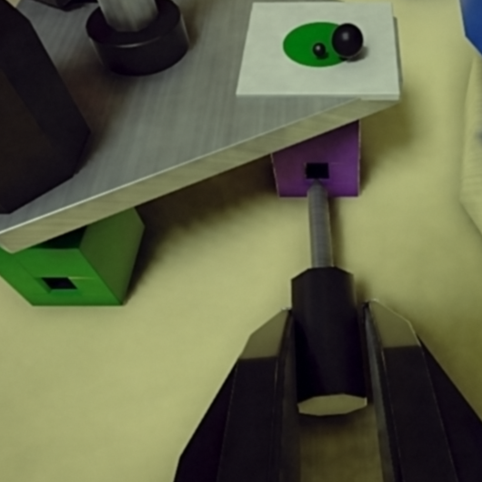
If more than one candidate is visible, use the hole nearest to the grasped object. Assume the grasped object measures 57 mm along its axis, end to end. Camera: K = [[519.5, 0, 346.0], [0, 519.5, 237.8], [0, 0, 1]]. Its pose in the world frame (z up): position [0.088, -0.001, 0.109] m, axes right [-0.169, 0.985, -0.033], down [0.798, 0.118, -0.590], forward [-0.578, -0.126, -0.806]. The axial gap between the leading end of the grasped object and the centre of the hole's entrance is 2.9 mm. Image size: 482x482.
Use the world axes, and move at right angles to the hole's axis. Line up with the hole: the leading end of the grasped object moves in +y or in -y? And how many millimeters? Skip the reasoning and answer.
-y, 0.1 mm

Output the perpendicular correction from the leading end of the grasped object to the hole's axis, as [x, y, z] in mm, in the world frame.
[0.0, -0.1, -0.2]

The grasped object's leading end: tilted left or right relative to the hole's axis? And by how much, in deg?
Left, 5°

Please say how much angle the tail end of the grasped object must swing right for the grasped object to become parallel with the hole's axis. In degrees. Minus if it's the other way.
-5

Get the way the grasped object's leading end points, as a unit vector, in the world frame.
[-0.97, -0.25, 0.06]

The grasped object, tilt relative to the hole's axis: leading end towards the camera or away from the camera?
Towards

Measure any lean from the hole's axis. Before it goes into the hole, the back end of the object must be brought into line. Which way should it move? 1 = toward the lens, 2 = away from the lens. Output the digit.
1
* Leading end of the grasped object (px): (316, 180)
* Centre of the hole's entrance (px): (316, 172)
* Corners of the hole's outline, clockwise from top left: (303, 164), (327, 164), (329, 180), (306, 181)
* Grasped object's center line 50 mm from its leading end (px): (328, 371)
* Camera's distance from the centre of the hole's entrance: 13.6 cm
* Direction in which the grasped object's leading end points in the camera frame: [-0.08, -0.84, 0.54]
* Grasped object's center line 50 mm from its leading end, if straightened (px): (306, 368)
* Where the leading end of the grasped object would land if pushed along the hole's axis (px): (316, 172)
